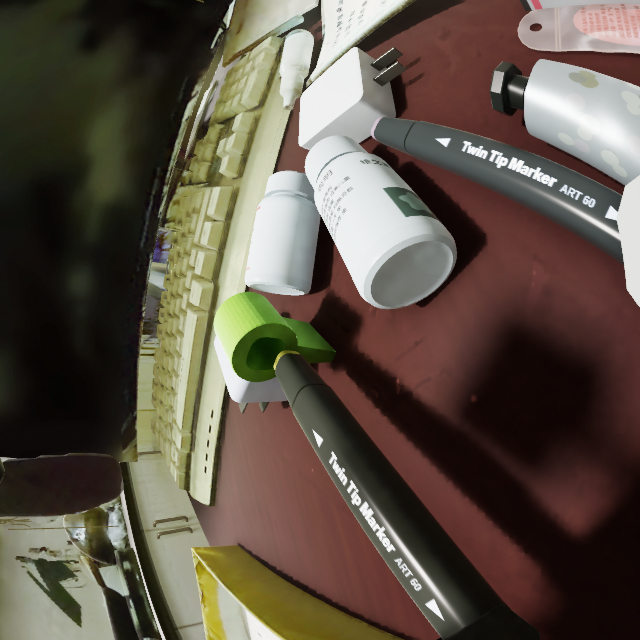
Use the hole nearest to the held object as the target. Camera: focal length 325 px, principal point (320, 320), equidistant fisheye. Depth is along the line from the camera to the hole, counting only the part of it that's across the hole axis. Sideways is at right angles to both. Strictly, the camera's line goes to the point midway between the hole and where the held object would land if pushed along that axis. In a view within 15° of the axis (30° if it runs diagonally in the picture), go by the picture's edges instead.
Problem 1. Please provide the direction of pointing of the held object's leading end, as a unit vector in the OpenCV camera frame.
[-0.43, -0.46, 0.77]
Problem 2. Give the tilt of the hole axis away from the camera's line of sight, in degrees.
42°
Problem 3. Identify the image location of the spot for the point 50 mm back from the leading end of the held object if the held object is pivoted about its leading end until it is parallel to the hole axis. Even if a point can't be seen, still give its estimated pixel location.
(353, 449)
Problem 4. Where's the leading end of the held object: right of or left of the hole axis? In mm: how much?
right, 5.4 mm
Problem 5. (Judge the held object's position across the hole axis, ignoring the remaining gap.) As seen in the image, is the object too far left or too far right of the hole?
Too far right
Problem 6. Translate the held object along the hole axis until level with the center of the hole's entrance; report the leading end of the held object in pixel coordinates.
(285, 359)
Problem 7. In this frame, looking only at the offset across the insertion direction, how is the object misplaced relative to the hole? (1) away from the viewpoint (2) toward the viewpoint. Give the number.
1
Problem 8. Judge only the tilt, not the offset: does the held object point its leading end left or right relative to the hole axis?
right
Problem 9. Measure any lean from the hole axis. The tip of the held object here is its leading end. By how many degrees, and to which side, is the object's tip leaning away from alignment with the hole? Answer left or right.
2 degrees, right
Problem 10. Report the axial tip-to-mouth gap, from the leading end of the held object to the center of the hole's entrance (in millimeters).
1.2 mm
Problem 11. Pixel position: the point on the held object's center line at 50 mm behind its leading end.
(344, 448)
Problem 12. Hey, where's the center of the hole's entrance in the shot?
(265, 354)
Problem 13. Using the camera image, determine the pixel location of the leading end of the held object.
(286, 360)
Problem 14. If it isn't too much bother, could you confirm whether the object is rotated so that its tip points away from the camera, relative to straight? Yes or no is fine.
Yes
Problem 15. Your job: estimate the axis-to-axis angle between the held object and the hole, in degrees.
5°
